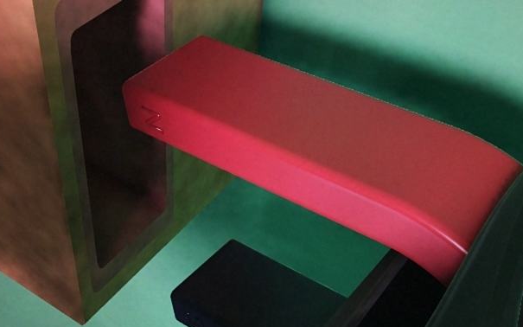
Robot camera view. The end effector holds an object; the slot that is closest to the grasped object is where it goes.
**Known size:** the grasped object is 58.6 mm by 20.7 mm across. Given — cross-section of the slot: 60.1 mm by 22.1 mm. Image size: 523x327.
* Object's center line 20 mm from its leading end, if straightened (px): (271, 238)

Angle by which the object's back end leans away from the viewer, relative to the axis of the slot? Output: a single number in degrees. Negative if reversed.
-12

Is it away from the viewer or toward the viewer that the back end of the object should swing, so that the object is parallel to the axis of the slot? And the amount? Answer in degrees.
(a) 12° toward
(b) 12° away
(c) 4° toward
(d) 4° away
b
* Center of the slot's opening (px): (127, 139)

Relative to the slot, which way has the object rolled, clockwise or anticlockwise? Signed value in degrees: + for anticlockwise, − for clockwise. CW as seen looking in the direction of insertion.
-1

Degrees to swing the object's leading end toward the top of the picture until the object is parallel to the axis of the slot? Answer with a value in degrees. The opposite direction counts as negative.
3

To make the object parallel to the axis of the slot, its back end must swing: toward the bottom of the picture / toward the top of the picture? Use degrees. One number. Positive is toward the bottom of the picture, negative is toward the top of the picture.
3
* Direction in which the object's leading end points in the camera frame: [-0.81, -0.37, 0.45]
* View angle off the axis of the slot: 61°

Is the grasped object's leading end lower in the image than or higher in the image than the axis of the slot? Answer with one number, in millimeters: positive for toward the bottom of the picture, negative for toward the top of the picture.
2.6

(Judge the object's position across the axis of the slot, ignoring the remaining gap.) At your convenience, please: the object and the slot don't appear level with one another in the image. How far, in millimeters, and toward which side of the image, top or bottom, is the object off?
Toward the bottom, 2.6 mm
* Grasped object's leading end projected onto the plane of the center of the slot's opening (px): (140, 162)
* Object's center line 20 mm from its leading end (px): (266, 228)
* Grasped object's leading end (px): (186, 188)

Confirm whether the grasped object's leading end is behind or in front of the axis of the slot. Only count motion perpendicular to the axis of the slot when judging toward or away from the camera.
Behind

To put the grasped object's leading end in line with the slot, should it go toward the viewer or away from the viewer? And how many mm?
Toward, 9.0 mm
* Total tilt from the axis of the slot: 13°
